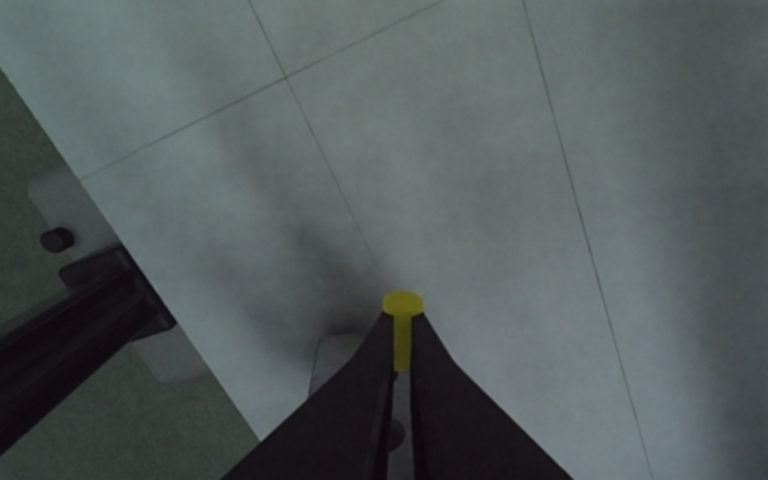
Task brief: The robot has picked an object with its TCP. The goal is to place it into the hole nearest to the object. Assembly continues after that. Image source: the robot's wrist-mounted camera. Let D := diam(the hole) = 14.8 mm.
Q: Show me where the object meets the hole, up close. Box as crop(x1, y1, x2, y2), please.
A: crop(250, 220, 510, 480)
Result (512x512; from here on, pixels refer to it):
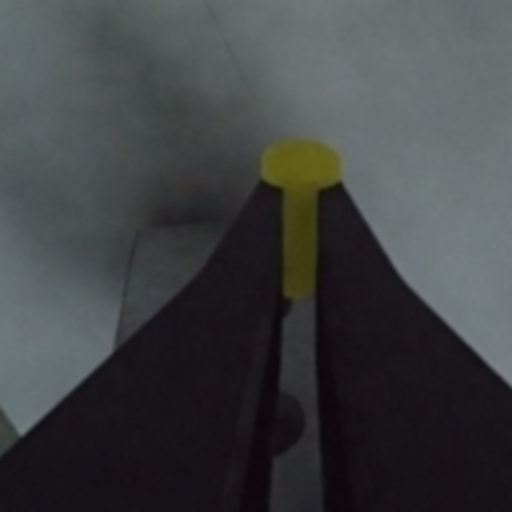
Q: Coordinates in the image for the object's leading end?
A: (293, 290)
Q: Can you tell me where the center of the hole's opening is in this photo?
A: (263, 421)
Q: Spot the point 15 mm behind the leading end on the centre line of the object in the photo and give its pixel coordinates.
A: (298, 210)
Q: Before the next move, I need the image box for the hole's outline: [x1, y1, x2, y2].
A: [221, 387, 305, 458]
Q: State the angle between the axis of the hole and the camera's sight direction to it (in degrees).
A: 43
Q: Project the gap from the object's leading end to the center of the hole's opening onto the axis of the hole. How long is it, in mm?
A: 29 mm
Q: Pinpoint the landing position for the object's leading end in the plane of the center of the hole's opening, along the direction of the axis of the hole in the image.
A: (304, 430)
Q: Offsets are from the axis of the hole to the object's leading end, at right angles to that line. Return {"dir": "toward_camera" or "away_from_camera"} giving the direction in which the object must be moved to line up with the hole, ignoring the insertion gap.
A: {"dir": "away_from_camera"}
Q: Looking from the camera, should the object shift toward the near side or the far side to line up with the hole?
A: Far side
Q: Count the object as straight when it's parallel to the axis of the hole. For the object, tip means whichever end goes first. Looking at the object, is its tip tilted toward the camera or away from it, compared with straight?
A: away
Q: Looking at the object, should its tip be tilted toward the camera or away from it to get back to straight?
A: toward
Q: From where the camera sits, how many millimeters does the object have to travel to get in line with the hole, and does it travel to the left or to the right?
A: 7 mm, to the left
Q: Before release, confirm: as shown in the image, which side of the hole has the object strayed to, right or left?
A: Right
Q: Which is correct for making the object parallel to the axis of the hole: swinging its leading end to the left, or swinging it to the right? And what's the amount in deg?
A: 6° right
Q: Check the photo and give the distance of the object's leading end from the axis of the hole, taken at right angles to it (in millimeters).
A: 7
